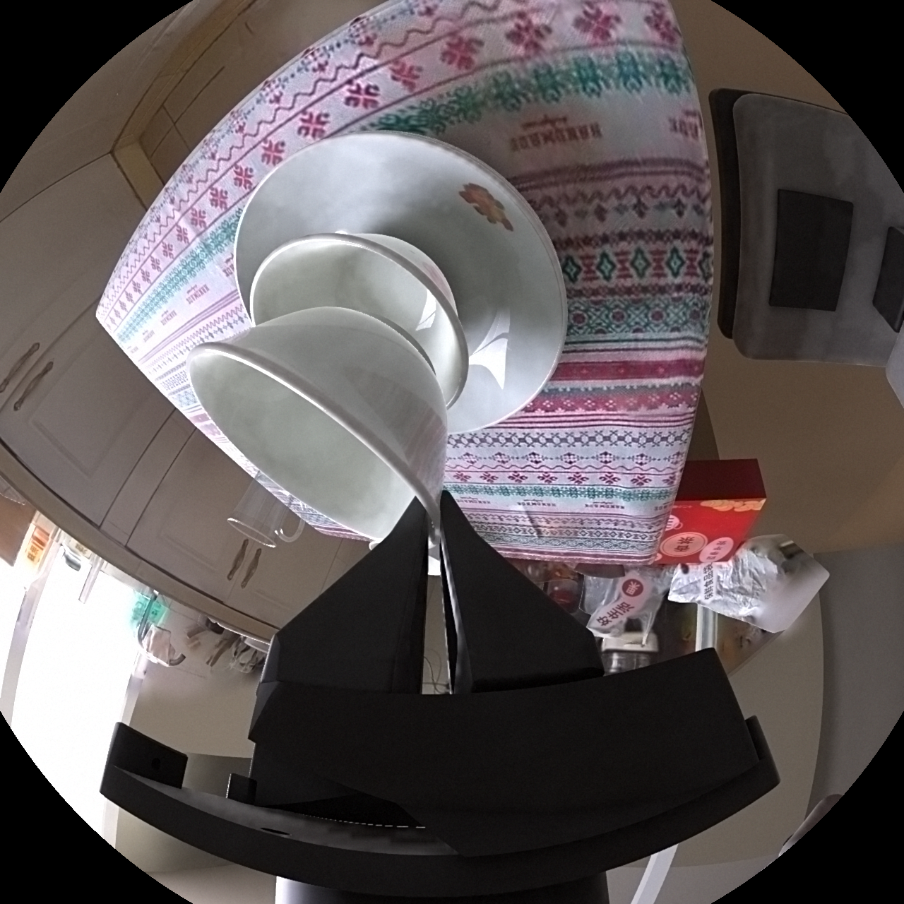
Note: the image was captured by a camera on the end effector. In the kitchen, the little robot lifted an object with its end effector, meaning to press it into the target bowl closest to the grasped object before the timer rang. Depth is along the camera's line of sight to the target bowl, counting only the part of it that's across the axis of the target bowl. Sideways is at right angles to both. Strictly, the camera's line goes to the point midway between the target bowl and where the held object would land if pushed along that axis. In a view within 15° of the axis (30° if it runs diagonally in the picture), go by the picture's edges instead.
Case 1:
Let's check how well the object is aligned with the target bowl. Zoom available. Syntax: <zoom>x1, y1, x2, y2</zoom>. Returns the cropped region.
<zoom>150, 20, 630, 500</zoom>
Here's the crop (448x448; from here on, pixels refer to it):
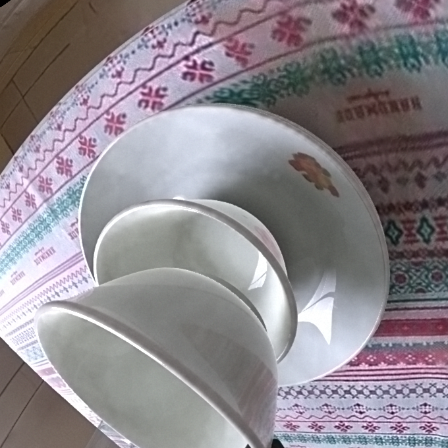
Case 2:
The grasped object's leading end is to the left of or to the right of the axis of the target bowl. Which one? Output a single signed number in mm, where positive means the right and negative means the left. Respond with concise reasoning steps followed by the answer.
Leading end at (213, 321), target bowl at (183, 306)
Gap along the axis ≈ 7.1 mm
Pushed straight in, it lands at (219, 311)
Its miss has a component of 32.4 px to the right
Scale that way ≈ 2.12 px/mm
Offset = 32.4 / 2.12 = 15.3 mm
Answer: 15.3
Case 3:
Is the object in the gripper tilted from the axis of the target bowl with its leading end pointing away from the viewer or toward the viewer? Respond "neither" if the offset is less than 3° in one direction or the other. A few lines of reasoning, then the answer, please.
Leading end at (213, 321)
50 mm back along its center line: (146, 409)
If it were straight, that would be at (162, 413)
The difference has a component of 6.5 px away from the viewer
At about 1.08 px/mm, that's 6.5 / 1.08 = 6.0 mm
Its back end leans asin(6.0 / 50) = 7° that way, so its leading end points toward the viewer
Answer: toward
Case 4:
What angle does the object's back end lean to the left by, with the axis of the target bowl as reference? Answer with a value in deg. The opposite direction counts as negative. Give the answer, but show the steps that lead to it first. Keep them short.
Leading end at (213, 321)
50 mm back along its center line: (146, 409)
If it were straight, that would be at (162, 413)
The difference has a component of 15.9 px to the left
At about 2.69 px/mm, that's 15.9 / 2.69 = 5.9 mm
Its back end leans asin(5.9 / 50) = 7° that way, so its leading end points to the right
Answer: 7
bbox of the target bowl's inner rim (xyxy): [97, 207, 289, 375]
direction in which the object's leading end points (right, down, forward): [0.41, -0.77, 0.49]
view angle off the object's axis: 55°
